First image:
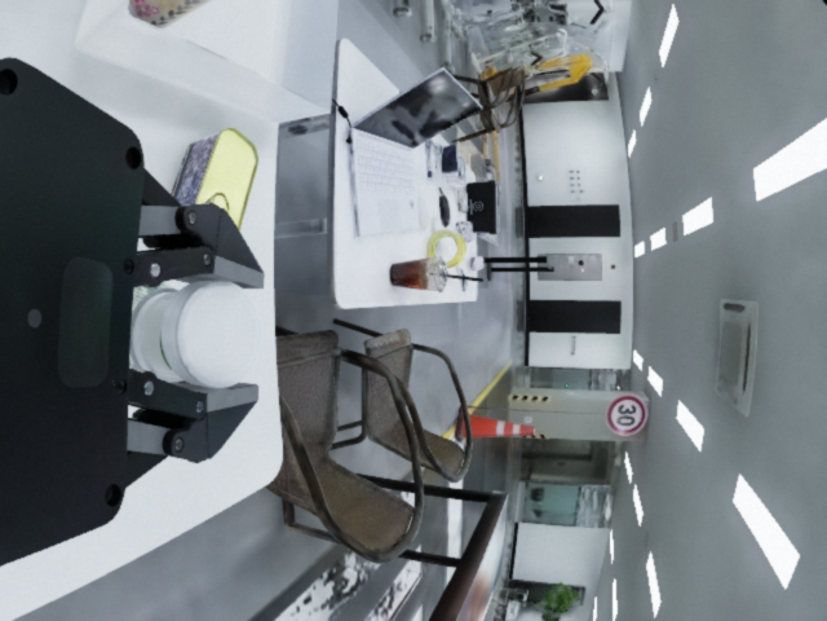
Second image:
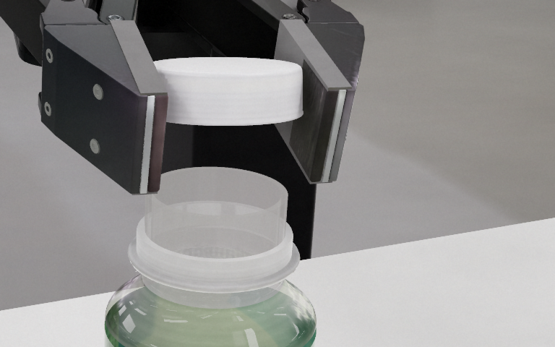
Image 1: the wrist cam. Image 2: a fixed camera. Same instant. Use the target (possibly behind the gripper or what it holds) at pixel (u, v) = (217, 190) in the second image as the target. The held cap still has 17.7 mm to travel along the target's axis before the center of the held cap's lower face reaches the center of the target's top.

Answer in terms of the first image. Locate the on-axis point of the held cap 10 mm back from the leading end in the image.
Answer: [220, 334]

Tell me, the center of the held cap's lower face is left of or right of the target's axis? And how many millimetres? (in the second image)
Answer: Right, 0.6 mm

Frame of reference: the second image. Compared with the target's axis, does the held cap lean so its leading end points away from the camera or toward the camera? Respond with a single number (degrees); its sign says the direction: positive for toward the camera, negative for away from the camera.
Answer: 8

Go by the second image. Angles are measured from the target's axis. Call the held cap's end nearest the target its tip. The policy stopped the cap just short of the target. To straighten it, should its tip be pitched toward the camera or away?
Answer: Its tip should be pitched away from the camera.

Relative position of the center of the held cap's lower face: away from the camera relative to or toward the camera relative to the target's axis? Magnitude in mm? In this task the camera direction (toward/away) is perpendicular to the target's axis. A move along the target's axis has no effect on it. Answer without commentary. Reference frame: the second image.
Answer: Away, 7.1 mm

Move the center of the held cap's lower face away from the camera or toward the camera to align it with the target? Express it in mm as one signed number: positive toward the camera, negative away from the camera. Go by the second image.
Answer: 7.1

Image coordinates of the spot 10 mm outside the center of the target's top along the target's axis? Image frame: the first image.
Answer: [205, 340]

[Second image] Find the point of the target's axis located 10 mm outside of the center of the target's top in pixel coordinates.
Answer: [218, 152]

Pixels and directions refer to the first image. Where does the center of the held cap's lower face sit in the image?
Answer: [206, 333]

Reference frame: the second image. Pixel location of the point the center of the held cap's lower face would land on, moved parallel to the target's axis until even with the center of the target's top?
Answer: [220, 180]

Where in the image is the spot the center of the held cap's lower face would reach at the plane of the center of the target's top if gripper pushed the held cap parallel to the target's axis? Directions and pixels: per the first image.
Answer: [178, 331]

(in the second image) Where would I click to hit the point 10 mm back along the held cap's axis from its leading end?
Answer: [223, 72]

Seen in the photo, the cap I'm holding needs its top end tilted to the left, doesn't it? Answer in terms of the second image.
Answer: No

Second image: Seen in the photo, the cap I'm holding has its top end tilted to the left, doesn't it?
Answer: Yes

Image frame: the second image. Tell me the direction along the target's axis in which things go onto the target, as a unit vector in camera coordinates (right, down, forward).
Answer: [-0.06, 0.94, 0.34]

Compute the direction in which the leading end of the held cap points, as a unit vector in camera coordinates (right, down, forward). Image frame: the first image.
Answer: [-0.87, 0.00, 0.49]

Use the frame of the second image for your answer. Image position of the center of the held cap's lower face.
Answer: [223, 113]

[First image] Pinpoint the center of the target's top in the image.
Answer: [190, 339]

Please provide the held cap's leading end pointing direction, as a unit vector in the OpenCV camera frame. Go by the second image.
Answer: [-0.01, 0.98, 0.20]

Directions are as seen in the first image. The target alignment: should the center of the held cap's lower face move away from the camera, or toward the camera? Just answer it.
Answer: Away

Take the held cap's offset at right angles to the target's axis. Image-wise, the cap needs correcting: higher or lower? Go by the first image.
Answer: Lower

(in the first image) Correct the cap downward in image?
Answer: Yes
